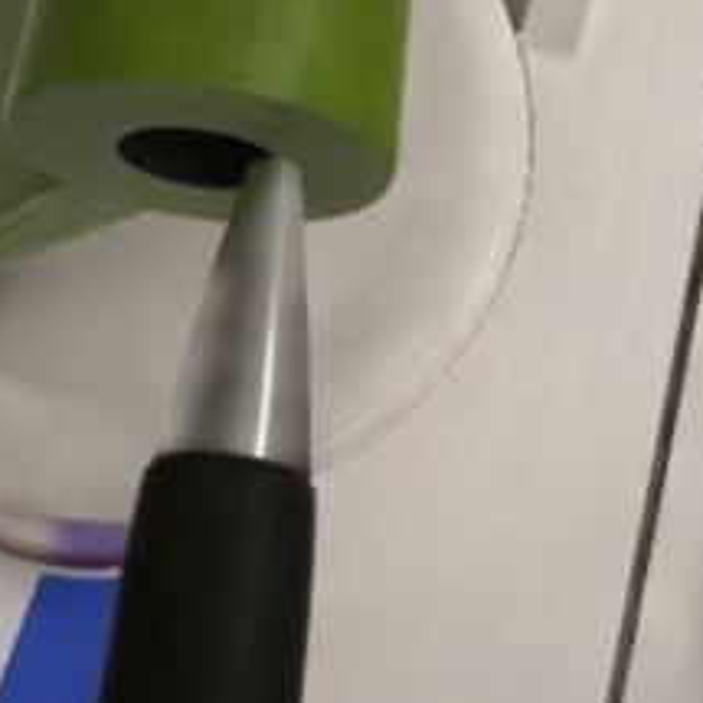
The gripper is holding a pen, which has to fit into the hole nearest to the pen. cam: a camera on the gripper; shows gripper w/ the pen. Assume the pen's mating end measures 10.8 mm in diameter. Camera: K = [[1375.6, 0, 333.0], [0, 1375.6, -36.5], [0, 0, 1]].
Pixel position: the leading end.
(274, 169)
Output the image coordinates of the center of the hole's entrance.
(199, 159)
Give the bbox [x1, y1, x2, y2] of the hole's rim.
[116, 127, 282, 189]
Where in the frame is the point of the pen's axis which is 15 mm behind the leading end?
(241, 403)
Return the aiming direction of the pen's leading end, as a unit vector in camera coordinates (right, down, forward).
[0.10, -0.83, 0.54]
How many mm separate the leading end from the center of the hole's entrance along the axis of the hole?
2.8 mm
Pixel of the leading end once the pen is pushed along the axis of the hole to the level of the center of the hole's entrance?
(279, 128)
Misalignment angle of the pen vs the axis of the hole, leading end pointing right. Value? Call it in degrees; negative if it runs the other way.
0
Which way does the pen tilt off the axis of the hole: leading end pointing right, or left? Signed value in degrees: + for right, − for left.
0
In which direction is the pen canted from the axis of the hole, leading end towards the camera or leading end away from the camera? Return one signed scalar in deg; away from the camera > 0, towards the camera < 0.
4
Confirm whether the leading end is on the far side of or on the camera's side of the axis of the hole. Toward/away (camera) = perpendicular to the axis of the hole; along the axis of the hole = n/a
camera's side
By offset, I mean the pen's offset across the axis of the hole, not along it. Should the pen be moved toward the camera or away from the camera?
away from the camera
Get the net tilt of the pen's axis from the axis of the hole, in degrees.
4
